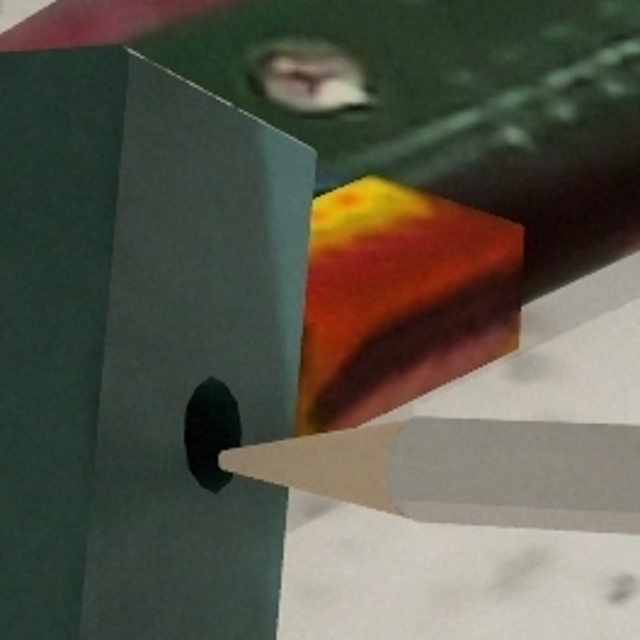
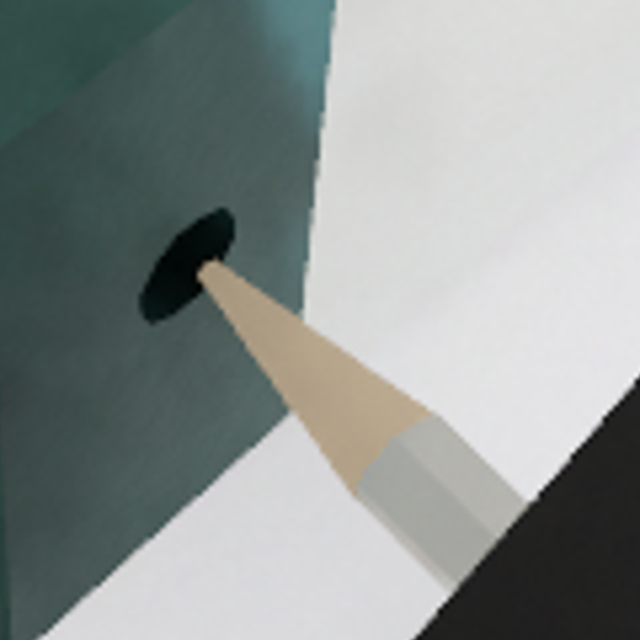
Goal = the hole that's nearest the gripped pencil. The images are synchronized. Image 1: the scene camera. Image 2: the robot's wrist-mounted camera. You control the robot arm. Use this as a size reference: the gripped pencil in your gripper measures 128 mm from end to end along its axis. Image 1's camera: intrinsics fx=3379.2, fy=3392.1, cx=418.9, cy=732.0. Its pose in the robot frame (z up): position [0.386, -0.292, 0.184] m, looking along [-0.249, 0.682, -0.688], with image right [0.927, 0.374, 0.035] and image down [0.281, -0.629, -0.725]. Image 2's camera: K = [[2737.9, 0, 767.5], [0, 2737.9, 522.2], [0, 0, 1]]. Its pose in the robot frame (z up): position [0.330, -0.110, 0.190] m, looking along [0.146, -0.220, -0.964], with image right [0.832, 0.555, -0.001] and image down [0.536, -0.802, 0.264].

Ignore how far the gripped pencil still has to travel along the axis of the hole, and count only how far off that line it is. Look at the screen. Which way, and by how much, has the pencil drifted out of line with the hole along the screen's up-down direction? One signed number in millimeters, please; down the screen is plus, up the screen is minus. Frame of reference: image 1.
+1.5 mm

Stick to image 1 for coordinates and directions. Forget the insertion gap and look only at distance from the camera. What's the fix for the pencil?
Move it toward the camera.

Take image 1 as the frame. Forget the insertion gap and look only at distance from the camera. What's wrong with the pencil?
Too far from the camera.

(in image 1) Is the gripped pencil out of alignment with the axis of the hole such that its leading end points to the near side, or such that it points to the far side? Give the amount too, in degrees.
7° to the far side

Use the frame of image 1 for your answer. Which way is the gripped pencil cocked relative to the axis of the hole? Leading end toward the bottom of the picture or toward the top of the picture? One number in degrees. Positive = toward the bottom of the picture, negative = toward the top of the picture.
-2

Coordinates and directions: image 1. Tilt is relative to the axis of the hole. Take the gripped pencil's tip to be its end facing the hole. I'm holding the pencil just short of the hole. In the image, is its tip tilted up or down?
Up
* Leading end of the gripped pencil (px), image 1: (224, 460)
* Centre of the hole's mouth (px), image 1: (213, 435)
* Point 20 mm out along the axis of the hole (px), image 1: (509, 433)
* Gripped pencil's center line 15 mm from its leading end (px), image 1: (428, 470)
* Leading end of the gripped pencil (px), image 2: (207, 268)
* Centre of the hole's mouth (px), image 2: (188, 266)
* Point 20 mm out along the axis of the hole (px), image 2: (498, 504)
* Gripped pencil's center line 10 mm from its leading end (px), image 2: (342, 403)
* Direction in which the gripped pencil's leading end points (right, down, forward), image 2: [-0.71, -0.68, 0.17]
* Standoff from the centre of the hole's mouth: 0.2 mm
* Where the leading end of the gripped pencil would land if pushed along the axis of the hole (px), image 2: (205, 266)
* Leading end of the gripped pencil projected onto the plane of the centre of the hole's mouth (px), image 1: (222, 460)
